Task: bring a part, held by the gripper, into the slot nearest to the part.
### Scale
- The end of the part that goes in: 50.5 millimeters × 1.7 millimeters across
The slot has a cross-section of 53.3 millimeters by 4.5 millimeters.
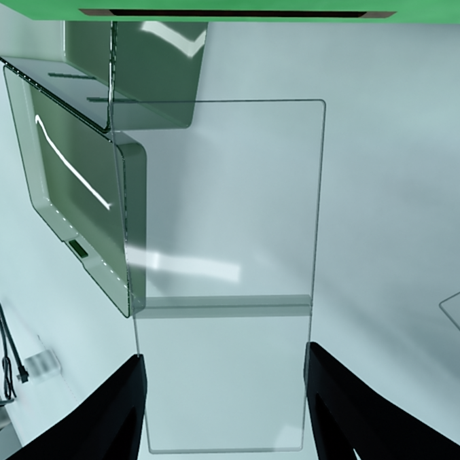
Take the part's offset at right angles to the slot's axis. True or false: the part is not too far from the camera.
False
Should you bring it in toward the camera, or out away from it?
In toward the camera
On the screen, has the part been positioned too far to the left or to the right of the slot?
It has been positioned too far to the left.
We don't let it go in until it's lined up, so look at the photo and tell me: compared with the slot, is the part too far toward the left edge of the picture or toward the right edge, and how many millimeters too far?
Toward the left edge, 4.7 mm
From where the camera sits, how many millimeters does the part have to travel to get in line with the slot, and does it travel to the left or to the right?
4.7 mm, to the right
